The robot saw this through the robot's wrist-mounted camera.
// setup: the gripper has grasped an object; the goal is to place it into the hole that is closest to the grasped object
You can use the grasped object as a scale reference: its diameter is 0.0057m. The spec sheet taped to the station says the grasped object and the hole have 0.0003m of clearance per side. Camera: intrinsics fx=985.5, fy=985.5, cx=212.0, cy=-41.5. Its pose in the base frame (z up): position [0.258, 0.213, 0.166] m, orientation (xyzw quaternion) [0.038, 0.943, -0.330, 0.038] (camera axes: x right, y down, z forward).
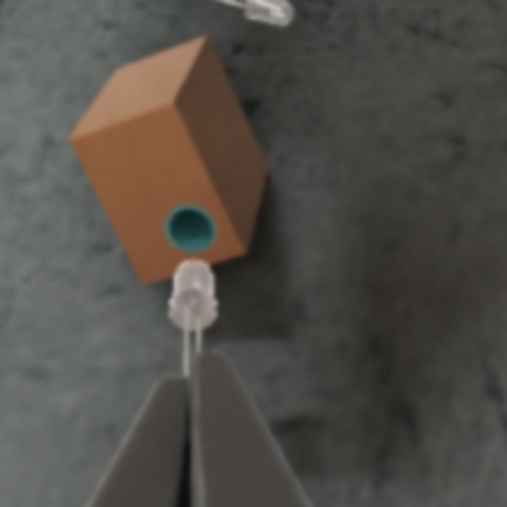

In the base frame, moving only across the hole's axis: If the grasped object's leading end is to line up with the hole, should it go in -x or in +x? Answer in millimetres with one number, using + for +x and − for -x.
4
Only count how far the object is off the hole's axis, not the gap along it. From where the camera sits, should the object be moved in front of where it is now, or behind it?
behind
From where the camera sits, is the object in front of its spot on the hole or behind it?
in front
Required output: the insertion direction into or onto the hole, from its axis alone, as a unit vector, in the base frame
[-0.15, -0.79, -0.60]
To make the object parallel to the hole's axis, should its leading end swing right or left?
Right
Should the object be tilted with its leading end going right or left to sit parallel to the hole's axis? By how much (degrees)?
9° right
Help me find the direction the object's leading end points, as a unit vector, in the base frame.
[0.01, -0.81, -0.58]
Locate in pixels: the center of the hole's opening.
[190, 229]
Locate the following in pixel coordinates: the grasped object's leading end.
[194, 269]
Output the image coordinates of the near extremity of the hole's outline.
[197, 210]
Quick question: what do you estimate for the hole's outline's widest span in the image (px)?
44
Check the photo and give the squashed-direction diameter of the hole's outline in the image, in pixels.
38
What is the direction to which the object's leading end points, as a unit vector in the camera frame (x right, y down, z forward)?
[0.01, -0.28, 0.96]
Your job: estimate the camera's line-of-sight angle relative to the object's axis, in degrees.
34
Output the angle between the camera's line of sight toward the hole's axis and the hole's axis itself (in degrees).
33
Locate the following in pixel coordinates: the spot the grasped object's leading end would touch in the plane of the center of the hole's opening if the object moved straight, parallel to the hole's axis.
[213, 211]
